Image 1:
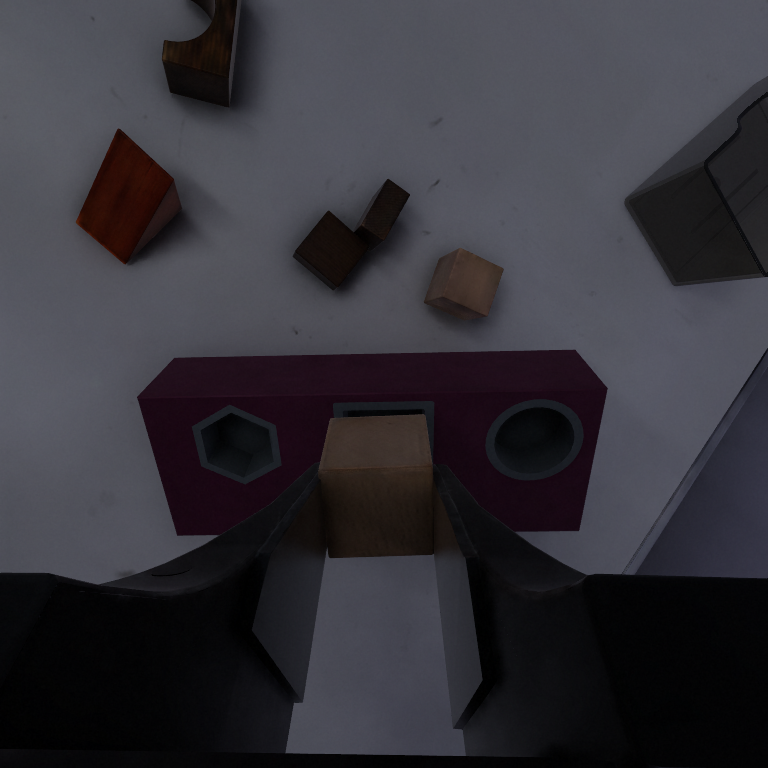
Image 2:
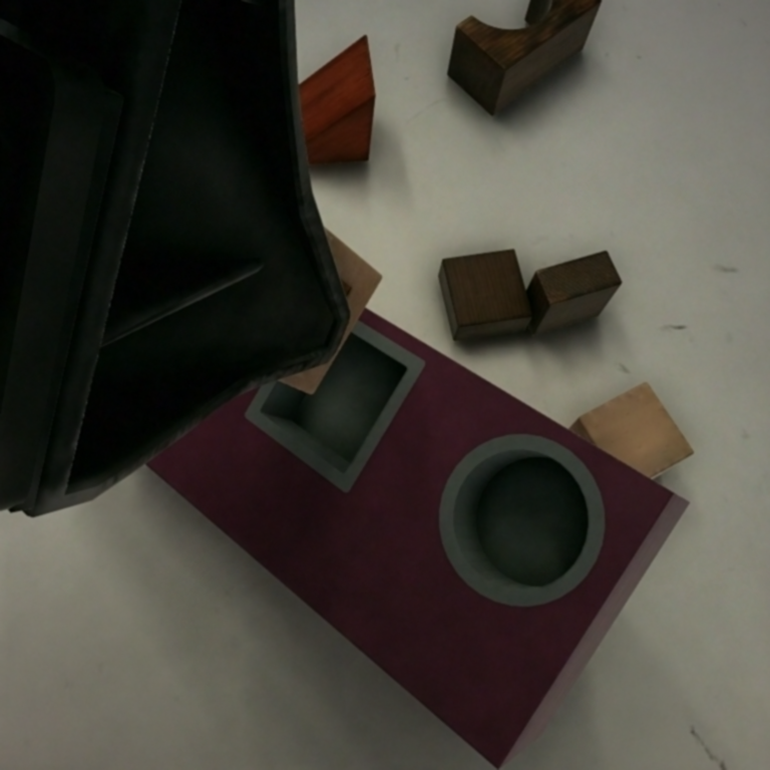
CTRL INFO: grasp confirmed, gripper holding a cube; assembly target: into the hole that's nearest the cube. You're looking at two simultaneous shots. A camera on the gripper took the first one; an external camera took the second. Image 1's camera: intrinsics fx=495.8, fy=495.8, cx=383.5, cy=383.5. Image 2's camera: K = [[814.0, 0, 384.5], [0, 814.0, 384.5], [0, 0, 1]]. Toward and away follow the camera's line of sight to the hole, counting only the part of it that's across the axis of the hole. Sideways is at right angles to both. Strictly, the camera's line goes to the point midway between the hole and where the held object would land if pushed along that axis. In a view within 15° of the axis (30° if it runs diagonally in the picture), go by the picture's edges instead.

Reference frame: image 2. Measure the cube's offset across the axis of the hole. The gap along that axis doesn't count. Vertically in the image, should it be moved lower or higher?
Lower

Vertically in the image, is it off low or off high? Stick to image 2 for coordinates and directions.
High

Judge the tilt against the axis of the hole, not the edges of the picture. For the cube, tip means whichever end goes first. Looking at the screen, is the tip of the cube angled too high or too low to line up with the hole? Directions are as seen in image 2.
Too low

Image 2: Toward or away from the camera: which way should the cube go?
Away from the camera

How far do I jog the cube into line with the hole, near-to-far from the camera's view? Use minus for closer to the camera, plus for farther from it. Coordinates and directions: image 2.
+1.5 mm
